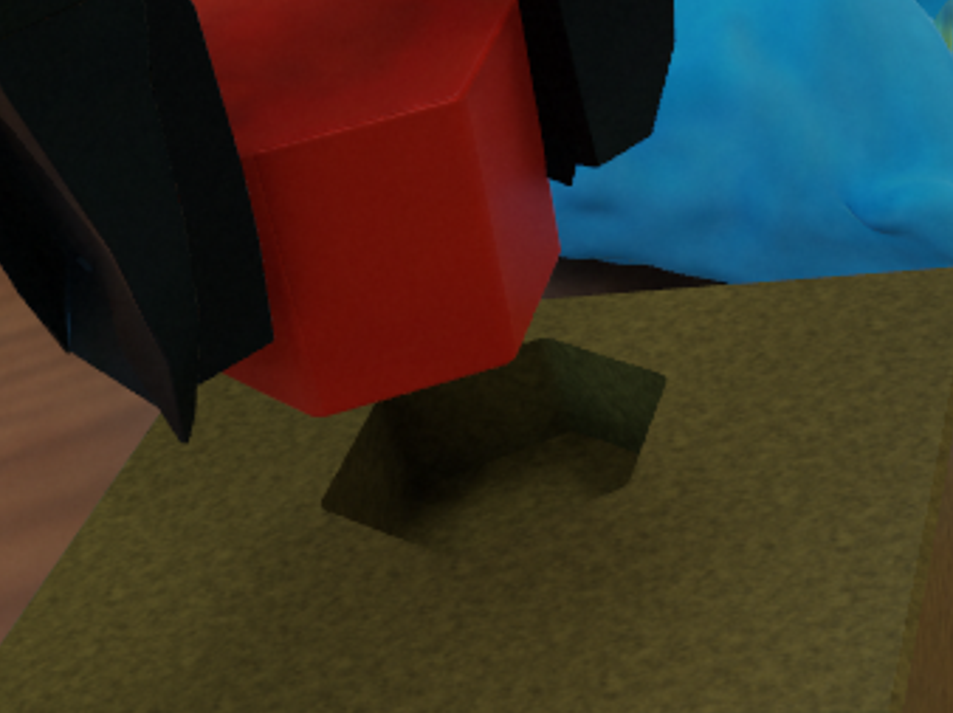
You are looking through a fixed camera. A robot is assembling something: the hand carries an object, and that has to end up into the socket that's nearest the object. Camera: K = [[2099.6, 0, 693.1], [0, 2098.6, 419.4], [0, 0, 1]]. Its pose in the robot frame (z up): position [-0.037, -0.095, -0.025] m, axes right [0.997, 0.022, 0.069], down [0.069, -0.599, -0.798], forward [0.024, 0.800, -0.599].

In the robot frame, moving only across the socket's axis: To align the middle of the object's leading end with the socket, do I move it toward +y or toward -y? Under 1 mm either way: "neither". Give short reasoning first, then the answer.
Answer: Move to the right ≈ 6.2 mm, along [0.92, 0.30, 0.26]
Move further from the camera ≈ 3.8 mm, along [-0.28, 0.95, -0.12]
y: 6.2 × 0.3 + 3.8 × 0.95 = 5.5 mm
Answer: +y
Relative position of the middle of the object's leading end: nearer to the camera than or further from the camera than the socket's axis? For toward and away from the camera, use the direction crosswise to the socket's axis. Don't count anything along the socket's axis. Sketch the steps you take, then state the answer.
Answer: Leading end at (376, 301), socket at (495, 440)
Gap along the axis ≈ 20.6 mm
Pushed straight in, it lands at (441, 481)
Its miss has a component of 20.9 px nearer to the camera
Scale that way ≈ 5.58 px/mm
Offset = 20.9 / 5.58 = 3.7 mm
Answer: nearer
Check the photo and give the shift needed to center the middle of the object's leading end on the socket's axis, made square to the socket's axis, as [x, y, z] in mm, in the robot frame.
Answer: [4.6, 5.4, 1.2]
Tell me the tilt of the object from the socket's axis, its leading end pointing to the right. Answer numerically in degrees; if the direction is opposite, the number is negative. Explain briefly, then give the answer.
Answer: Leading end at (376, 301)
20 mm back along its center line: (329, 110)
If it were straight, that would be at (305, 105)
The difference has a component of 21.5 px to the right
At about 11.88 px/mm, that's 21.5 / 11.88 = 1.8 mm
Its tail end leans asin(1.8 / 20) = 5° that way, so its leading end points to the left
Answer: -5
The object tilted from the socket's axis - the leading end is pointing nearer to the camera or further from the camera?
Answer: further
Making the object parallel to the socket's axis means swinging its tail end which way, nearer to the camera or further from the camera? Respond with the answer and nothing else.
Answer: further
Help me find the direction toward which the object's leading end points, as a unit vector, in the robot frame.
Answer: [0.17, 0.04, -0.98]
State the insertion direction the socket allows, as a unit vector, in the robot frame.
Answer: [0.29, -0.04, -0.96]
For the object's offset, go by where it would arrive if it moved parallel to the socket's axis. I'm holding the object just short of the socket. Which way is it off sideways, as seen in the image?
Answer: Left.
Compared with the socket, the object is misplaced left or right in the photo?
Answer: Left
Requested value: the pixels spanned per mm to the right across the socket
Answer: 10.3
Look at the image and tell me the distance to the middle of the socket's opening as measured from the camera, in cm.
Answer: 20.6 cm
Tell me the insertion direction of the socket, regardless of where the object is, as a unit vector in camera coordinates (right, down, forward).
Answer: [0.22, 0.81, 0.55]
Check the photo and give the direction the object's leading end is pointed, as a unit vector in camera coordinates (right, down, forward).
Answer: [0.10, 0.78, 0.62]
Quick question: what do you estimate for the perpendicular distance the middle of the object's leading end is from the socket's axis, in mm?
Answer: 7.2
